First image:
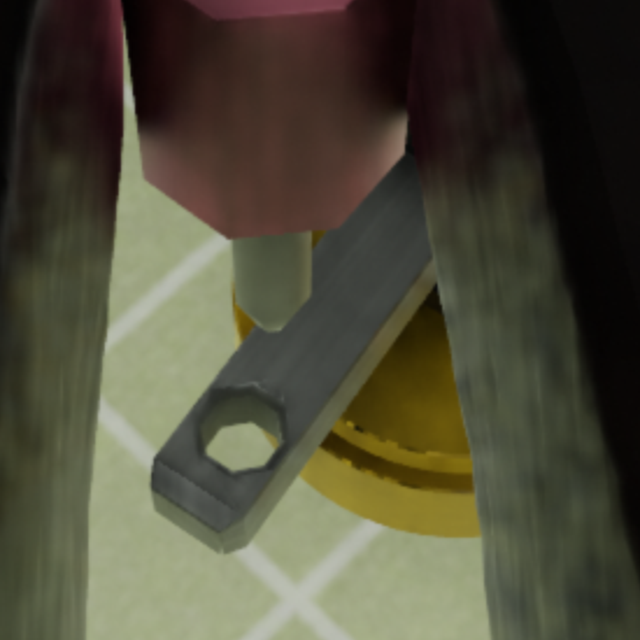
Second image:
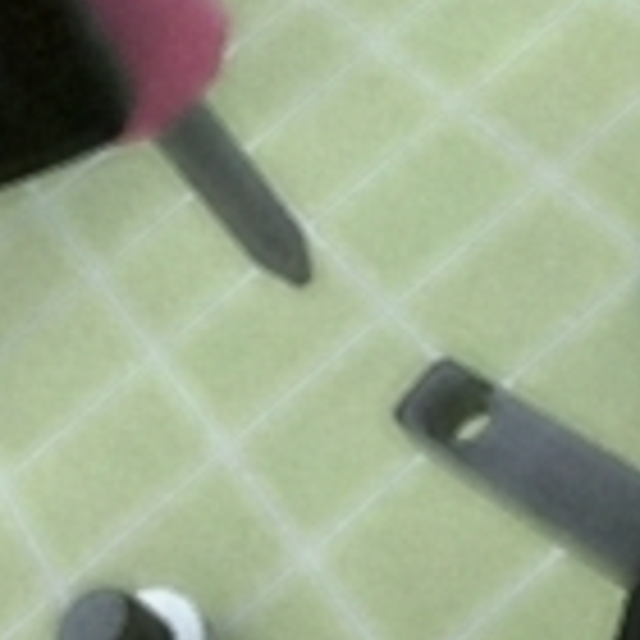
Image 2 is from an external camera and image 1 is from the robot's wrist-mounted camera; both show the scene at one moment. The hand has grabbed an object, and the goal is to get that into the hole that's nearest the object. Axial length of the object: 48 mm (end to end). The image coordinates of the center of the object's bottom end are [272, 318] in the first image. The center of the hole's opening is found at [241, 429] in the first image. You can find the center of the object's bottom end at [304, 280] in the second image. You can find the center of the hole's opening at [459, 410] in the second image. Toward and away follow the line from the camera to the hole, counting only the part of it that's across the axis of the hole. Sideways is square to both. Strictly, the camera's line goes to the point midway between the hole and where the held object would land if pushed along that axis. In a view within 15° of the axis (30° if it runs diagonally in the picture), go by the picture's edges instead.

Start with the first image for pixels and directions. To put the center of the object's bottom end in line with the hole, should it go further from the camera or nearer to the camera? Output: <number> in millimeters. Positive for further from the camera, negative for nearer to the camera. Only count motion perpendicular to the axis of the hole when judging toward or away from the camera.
3
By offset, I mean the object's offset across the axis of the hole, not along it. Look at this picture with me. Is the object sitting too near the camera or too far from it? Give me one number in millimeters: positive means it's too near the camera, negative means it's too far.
+3 mm
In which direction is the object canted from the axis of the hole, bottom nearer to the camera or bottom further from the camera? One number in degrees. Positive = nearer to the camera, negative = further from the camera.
-1
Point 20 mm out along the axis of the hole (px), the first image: [235, 318]
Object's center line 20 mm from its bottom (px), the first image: [269, 174]
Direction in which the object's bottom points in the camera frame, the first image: [0.02, 0.54, 0.84]
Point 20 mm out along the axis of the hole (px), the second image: [376, 295]
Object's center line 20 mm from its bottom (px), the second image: [184, 128]
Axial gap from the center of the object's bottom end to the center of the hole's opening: 27 mm
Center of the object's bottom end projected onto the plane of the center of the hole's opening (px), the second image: [425, 436]
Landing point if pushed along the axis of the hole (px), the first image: [275, 467]
